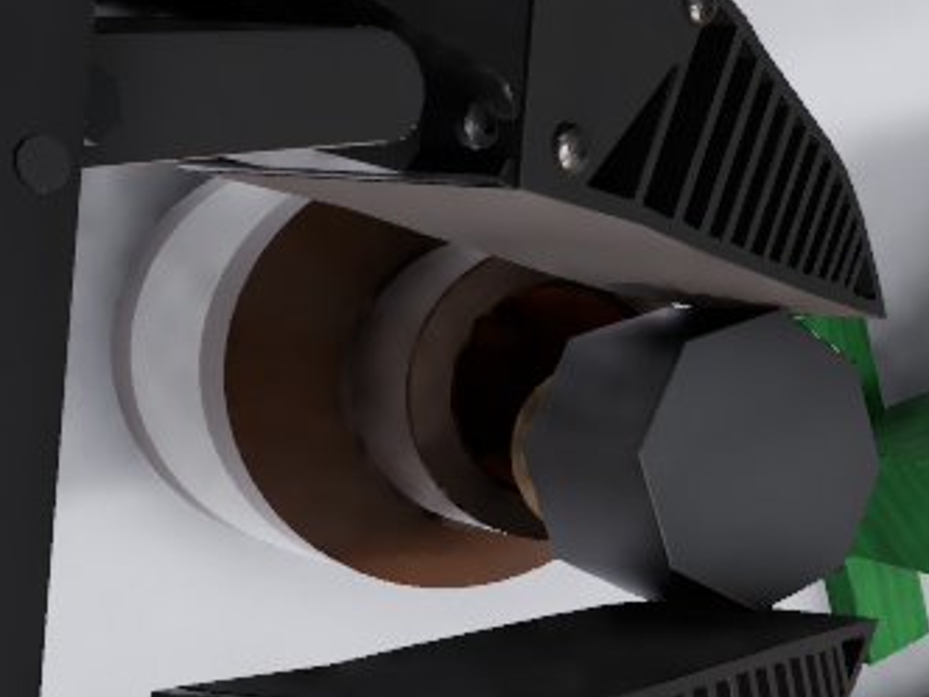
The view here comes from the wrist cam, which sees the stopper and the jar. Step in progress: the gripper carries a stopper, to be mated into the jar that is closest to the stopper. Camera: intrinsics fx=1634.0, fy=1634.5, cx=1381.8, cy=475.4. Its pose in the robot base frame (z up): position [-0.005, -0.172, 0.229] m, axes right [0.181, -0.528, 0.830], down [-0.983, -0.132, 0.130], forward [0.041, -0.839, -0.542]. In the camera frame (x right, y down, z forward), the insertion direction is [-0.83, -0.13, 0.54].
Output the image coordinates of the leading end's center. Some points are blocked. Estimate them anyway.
(588, 450)
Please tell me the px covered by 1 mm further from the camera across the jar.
8.5
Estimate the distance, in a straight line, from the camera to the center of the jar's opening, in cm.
20.7 cm
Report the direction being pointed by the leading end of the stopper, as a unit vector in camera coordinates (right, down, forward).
[-0.88, -0.04, 0.46]
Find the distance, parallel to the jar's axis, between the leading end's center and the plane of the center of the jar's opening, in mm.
2.8 mm
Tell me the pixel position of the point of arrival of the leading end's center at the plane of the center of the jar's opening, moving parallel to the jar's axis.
(575, 447)
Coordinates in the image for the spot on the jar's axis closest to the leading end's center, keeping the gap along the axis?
(577, 394)
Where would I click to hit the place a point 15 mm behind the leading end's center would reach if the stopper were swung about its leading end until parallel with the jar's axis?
(667, 467)
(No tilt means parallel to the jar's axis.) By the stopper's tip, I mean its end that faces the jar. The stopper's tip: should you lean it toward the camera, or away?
away
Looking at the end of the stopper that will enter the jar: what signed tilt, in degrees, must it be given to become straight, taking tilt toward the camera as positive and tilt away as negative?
-5°
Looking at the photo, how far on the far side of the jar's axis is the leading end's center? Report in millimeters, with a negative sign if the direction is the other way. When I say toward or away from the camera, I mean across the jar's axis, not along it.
2.8
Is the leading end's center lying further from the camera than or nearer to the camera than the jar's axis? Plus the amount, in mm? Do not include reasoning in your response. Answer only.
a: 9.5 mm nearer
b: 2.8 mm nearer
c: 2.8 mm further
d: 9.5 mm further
c
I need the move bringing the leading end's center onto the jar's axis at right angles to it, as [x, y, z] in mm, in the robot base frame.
[6.0, 2.6, 0.0]
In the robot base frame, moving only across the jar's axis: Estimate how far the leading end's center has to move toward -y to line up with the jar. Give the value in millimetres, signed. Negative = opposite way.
-2.6
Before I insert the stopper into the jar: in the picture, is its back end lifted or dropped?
Lifted
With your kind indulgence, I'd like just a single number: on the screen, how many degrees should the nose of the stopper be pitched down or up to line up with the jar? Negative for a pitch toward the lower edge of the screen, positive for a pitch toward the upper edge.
+6°
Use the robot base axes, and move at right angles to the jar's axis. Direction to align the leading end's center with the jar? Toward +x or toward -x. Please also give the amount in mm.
6.0 mm +x
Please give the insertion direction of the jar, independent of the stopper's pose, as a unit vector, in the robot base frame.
[0.00, 0.00, -1.00]
